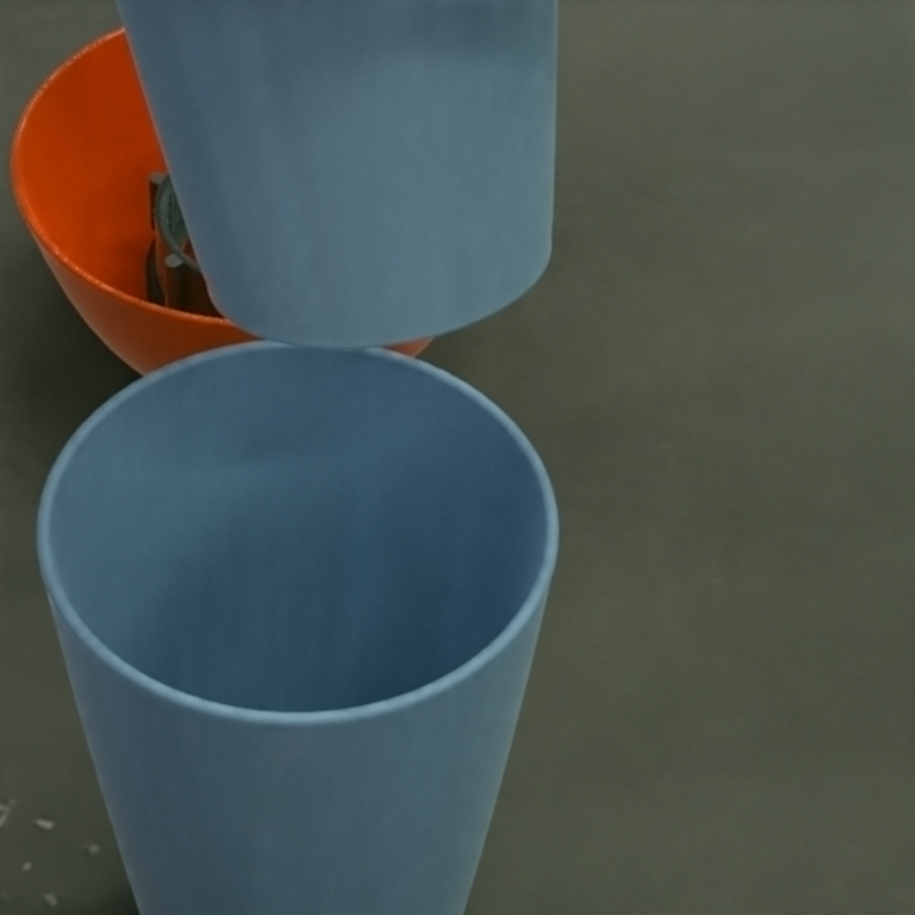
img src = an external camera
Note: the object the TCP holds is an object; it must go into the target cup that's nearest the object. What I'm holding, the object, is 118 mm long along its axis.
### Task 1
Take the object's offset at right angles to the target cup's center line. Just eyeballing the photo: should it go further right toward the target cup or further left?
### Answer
It should go further left.
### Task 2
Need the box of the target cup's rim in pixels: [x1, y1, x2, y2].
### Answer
[54, 344, 542, 708]
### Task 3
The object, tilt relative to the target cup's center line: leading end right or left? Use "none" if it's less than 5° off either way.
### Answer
right
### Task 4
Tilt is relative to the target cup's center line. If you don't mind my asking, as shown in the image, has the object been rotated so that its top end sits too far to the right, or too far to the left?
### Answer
Its top end sits 7.9° too far to the left.
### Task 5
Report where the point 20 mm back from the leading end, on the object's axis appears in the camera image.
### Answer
[363, 152]
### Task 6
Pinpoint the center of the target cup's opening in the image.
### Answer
[298, 516]
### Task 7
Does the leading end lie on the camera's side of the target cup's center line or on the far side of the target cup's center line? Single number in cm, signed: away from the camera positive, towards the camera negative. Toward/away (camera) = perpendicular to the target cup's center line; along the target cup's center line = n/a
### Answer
1.91
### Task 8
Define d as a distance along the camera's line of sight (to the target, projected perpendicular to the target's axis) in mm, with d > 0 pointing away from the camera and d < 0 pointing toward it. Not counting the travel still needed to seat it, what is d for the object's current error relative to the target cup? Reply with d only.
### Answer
19.1
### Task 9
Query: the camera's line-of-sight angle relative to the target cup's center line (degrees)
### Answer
42.6
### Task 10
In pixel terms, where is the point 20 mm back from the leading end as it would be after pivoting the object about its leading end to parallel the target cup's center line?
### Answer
[381, 170]
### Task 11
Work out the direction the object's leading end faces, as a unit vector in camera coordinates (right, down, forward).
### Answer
[0.11, 0.85, 0.52]
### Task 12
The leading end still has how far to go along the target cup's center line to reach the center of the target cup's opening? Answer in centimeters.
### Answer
3.85 cm
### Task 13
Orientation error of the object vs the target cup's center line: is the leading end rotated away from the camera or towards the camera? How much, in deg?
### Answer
15.1° towards
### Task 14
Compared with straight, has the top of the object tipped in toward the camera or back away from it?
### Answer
It has tipped 15.1 degrees back away from the camera.
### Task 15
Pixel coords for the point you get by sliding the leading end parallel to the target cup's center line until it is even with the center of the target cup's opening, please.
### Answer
[376, 434]
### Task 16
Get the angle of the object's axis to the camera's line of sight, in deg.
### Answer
63.0
